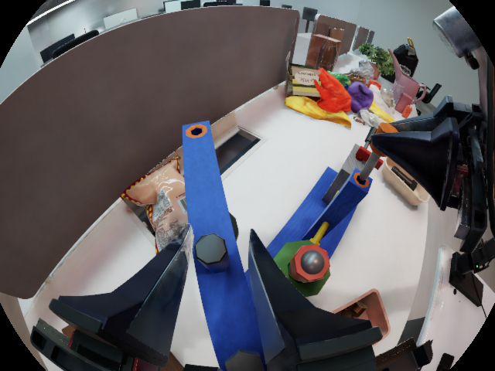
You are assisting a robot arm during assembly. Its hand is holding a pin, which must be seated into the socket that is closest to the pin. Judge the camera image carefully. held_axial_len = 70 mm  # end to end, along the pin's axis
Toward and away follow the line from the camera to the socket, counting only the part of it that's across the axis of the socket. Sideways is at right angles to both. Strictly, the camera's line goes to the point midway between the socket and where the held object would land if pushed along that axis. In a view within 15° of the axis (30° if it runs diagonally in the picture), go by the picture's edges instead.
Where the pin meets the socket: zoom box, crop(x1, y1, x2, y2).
crop(330, 120, 430, 220)
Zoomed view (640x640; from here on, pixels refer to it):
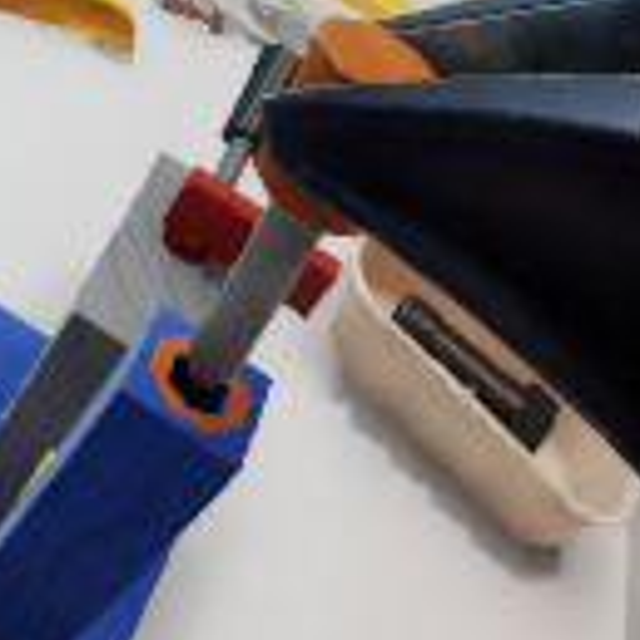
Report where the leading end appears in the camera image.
[203, 374]
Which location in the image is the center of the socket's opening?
[201, 382]
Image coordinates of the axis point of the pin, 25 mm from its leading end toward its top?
[262, 277]
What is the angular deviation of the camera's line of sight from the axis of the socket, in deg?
50.2
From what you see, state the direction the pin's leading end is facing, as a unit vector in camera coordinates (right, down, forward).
[0.05, 0.59, 0.81]
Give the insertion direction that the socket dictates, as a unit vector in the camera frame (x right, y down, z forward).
[-0.03, 0.57, 0.82]
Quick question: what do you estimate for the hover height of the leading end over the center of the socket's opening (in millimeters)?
2.3
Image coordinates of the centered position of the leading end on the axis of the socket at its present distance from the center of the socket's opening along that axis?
[207, 375]
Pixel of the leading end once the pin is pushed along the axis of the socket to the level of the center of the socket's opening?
[197, 381]
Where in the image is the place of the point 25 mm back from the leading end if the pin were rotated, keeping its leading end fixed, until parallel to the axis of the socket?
[273, 280]
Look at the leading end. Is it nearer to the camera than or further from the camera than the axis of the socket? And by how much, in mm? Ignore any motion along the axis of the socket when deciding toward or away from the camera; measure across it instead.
0.5 mm nearer
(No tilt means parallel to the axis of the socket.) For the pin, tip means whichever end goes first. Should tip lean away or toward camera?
toward
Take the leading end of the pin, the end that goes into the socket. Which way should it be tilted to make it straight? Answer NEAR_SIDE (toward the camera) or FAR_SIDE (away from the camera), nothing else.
NEAR_SIDE
